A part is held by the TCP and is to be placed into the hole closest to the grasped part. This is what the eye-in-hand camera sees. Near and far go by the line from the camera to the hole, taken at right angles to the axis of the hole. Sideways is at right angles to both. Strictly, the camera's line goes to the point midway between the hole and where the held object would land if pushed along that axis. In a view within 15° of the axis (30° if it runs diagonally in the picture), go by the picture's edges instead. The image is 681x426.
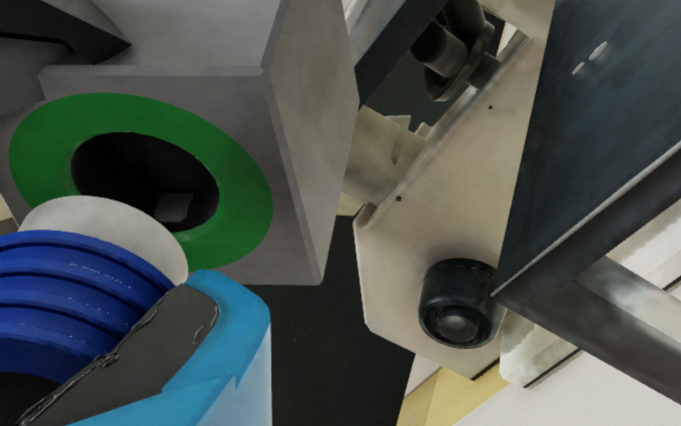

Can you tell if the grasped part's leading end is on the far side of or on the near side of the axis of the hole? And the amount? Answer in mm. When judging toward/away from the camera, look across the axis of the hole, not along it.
14.8 mm to the near side
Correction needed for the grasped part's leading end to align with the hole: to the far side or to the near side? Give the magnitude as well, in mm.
14.8 mm to the far side
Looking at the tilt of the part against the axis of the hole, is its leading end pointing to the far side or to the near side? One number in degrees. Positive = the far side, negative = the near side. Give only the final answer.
5
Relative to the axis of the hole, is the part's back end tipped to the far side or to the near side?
near side
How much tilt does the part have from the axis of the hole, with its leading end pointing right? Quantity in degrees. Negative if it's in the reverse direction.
3
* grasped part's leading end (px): [106, 253]
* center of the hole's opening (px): [142, 189]
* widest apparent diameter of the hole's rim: 162 px
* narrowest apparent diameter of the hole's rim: 99 px
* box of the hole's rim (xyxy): [62, 133, 220, 239]
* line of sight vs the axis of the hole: 50°
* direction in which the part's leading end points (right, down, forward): [0.03, -0.67, 0.74]
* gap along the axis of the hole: 30.7 mm
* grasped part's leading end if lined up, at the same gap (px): [102, 297]
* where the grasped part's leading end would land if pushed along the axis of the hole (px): [147, 144]
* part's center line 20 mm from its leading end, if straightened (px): [74, 337]
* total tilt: 5°
